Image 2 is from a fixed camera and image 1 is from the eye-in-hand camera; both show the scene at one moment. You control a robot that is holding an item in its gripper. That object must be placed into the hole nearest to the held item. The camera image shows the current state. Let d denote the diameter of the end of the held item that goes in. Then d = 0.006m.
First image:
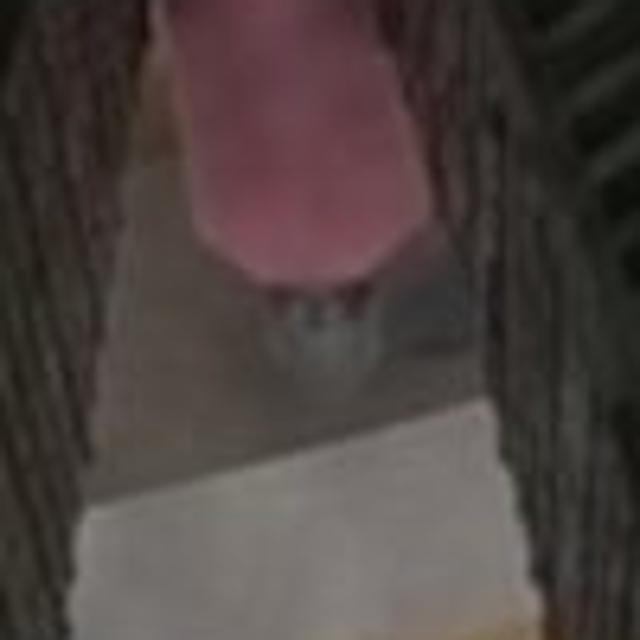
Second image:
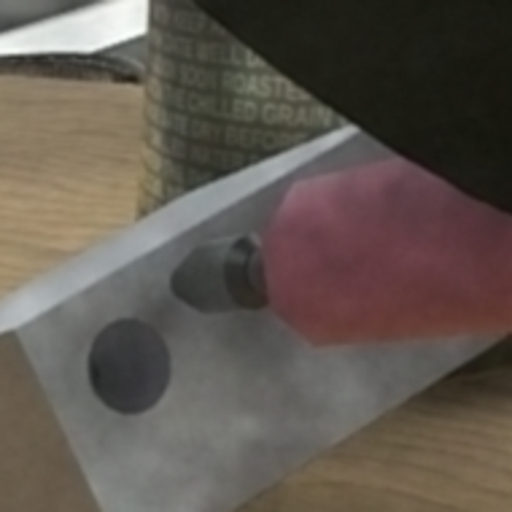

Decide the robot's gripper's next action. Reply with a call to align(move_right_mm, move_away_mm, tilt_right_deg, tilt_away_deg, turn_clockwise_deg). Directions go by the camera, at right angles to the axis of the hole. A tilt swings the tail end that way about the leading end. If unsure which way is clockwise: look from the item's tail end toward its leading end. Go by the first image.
align(6.1, 5.9, 1, -5, 0)
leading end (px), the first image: (330, 382)
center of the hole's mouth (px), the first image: (431, 302)
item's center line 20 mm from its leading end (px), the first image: (308, 173)
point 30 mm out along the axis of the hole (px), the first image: (424, 2)
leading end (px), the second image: (183, 282)
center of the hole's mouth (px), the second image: (129, 366)
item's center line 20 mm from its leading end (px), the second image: (347, 257)
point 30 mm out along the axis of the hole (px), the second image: (372, 309)
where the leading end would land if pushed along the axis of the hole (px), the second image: (176, 284)
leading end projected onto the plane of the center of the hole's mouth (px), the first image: (331, 390)
